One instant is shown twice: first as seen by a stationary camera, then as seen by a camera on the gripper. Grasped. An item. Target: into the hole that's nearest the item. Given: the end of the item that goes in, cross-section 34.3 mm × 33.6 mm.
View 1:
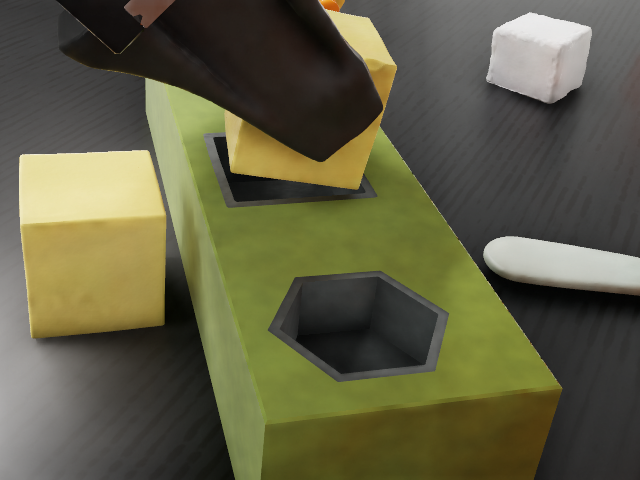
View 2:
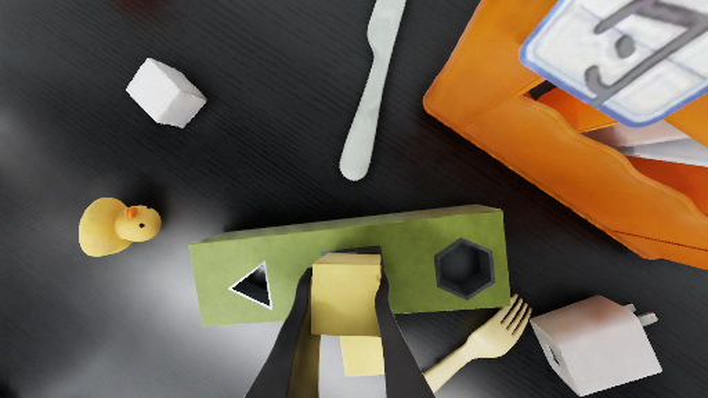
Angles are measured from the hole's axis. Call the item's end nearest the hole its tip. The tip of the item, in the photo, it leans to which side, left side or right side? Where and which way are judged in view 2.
right
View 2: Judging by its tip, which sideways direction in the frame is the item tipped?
Right
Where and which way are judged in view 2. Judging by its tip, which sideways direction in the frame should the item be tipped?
Left
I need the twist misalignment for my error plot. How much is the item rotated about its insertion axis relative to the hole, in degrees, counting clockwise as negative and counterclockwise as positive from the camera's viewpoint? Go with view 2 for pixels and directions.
-7°
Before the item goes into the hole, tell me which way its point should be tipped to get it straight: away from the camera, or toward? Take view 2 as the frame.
Toward
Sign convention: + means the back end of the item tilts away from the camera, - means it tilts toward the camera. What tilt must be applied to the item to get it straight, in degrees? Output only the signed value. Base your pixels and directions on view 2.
+8
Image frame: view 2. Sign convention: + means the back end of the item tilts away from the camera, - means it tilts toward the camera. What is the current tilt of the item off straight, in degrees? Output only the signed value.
-8
